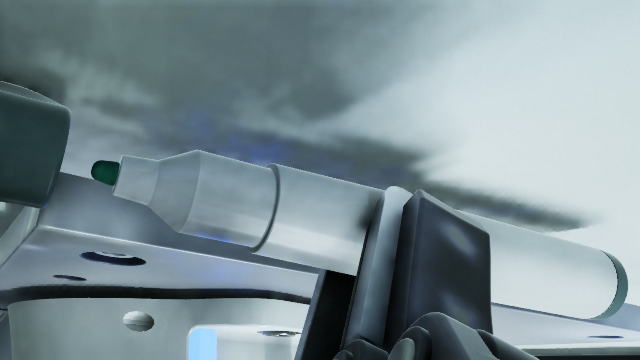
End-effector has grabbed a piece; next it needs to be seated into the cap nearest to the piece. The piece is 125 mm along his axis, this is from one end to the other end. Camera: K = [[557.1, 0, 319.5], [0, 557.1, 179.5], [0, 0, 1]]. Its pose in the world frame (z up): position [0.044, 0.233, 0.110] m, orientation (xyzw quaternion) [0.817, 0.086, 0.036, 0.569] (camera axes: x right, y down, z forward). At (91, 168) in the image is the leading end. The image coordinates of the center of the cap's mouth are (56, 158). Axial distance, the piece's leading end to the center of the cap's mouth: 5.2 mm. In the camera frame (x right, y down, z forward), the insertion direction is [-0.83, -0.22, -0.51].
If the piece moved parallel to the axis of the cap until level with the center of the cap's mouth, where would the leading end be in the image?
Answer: (57, 161)
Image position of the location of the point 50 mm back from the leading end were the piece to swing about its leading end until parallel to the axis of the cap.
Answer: (337, 223)
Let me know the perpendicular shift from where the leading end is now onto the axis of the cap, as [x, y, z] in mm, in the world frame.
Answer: [-0.7, -1.7, -1.1]
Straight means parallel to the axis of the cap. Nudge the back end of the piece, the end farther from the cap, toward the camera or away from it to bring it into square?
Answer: Away from it
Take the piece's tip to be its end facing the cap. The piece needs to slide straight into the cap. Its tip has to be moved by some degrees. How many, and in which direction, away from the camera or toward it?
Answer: 7 degrees, toward the camera.
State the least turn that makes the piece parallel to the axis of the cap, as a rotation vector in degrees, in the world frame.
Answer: [1, 3, -6]
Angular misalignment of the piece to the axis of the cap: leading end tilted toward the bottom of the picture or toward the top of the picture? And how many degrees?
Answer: 0 deg
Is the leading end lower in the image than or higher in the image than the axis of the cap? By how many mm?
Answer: Lower, 0.4 mm
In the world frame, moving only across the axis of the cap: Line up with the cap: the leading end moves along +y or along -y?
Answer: -y
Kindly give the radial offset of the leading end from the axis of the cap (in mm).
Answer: 2.1 mm
